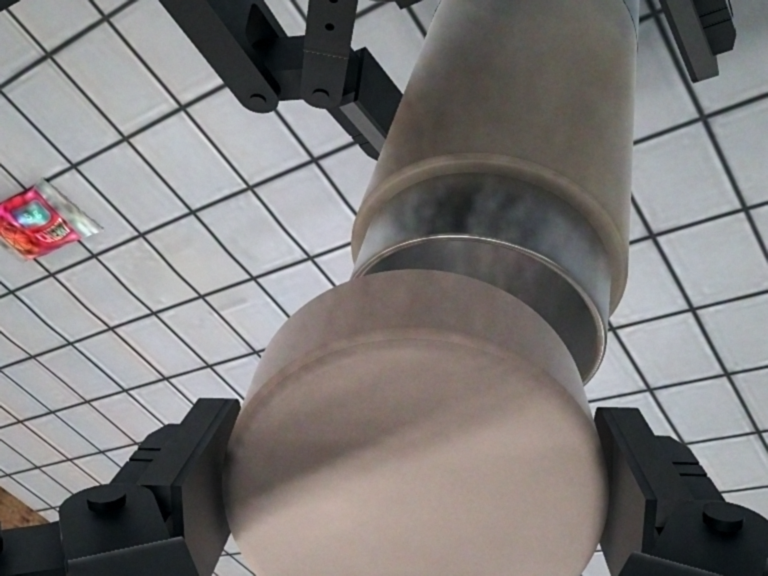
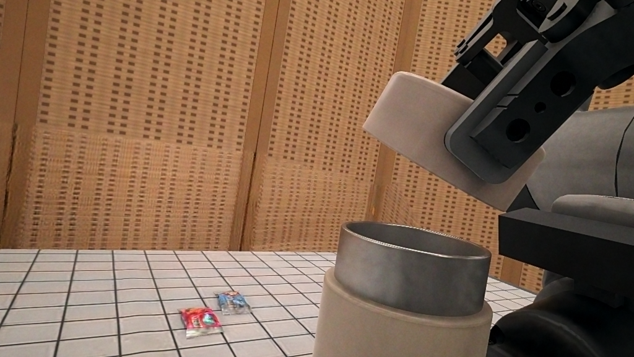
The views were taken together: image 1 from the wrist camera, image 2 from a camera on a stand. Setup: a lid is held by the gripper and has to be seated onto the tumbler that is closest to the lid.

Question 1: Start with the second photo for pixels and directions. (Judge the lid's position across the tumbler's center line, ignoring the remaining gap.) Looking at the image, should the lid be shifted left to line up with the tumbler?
Yes

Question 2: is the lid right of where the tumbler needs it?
yes

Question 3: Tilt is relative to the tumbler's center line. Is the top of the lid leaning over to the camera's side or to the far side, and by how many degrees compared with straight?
To the camera's side, 5 degrees.

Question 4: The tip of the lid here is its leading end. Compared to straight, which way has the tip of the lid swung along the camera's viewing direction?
Away from the camera

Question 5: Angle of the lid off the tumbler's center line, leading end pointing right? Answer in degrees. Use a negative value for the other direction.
-23

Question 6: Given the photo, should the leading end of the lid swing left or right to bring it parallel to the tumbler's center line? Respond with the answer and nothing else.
right

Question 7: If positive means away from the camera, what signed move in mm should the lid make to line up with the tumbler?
-7.0 mm

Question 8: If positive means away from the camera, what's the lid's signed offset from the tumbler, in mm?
+7.0 mm
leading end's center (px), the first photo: [416, 422]
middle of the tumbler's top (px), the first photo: [470, 334]
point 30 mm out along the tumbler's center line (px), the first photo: [445, 450]
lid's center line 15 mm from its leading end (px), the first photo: [414, 469]
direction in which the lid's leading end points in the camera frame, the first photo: [0.05, -0.41, 0.91]
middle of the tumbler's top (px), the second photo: [413, 236]
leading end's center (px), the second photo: [430, 167]
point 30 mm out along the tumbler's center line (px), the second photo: [425, 159]
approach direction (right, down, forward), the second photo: [-0.15, 0.99, 0.04]
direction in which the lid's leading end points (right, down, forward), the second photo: [-0.49, 0.85, 0.22]
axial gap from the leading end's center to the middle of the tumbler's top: 27.4 mm
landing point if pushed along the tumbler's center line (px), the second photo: [419, 234]
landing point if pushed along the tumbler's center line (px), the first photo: [441, 318]
